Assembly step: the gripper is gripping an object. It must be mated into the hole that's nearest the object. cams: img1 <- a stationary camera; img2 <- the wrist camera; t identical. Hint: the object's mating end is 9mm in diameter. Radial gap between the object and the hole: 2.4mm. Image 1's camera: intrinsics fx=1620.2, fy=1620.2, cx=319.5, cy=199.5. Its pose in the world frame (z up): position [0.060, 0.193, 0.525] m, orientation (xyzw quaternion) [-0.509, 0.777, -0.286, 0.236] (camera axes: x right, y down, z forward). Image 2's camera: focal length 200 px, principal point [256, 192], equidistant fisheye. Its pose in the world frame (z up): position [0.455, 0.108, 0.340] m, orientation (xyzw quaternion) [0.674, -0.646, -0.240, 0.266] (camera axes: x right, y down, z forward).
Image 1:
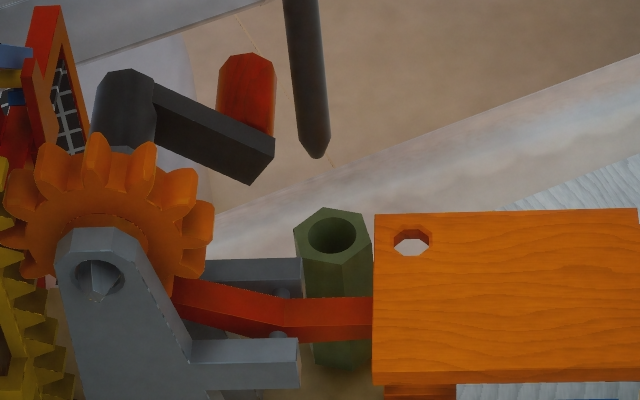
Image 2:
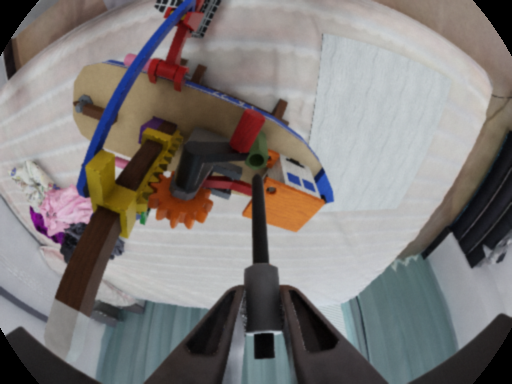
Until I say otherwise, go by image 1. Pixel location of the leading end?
[316, 154]
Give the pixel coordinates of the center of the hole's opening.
[332, 235]
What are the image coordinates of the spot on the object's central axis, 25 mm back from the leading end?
[309, 86]
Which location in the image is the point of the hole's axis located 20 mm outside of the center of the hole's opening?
[326, 186]
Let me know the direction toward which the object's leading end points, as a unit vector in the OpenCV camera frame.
[0.07, 0.69, 0.72]
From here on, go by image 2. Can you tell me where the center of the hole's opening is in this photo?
[256, 160]
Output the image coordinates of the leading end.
[257, 175]
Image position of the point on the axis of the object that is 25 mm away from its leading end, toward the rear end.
[258, 196]
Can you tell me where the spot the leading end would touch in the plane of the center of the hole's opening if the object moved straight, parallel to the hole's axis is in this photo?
[256, 156]
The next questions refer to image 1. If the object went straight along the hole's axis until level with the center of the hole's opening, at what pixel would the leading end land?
[324, 224]
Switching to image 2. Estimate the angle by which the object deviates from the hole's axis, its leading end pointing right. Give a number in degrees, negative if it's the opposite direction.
0
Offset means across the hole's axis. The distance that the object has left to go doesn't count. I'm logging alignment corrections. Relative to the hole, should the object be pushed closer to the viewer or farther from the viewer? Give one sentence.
It should be pushed farther from the viewer.
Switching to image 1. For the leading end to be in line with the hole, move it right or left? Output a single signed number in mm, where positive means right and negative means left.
1.8
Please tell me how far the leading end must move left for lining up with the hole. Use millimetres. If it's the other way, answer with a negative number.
-1.8
